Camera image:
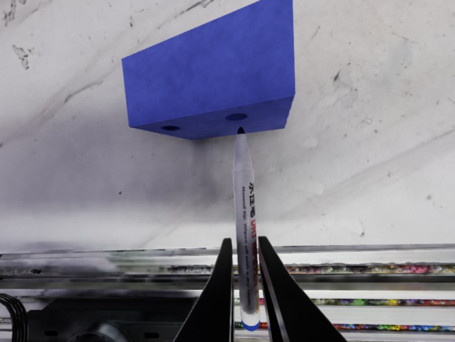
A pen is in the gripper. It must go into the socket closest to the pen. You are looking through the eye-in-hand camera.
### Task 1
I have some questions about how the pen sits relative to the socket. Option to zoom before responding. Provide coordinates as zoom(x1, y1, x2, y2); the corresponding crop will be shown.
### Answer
zoom(190, 100, 290, 200)
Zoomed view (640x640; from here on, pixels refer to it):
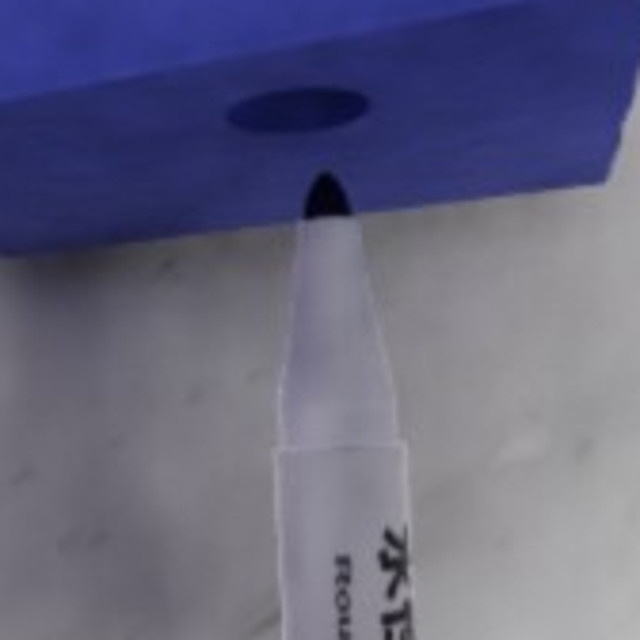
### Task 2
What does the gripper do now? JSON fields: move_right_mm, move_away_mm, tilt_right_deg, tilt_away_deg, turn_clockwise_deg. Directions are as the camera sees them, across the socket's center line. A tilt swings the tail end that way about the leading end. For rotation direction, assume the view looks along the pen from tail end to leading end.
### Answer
{"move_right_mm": -2.2, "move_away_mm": -9.0, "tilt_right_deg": 0, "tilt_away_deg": 2, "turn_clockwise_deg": 0}
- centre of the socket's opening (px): (297, 112)
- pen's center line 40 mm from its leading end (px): (345, 576)
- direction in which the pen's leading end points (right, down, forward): [-0.06, -1.00, -0.04]
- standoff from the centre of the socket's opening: 3 mm
